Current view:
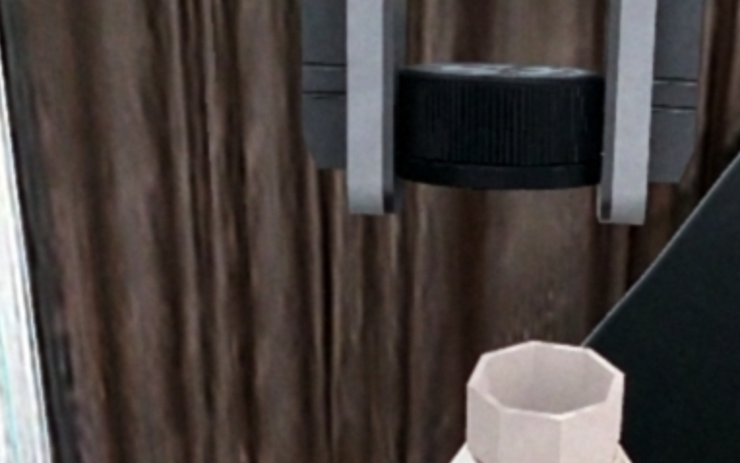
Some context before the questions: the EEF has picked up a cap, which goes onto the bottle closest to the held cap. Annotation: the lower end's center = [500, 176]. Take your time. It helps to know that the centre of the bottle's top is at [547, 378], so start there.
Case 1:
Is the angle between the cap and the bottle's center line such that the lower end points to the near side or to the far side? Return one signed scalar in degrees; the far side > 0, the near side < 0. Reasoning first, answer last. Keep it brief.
If it were straight, the cap would be seen about 67° from end-on
It's seen about 83° from end-on
Its back end leans 83 - 67 = 16° to the far side, so its lower end points to the near side
So: -16

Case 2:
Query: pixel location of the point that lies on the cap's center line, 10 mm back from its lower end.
[501, 110]

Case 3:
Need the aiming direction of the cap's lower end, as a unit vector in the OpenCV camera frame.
[-0.04, 0.97, 0.26]

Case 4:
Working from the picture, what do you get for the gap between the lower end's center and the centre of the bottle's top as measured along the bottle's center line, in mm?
35.2

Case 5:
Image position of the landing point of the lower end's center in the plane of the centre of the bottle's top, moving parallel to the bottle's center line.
[496, 376]
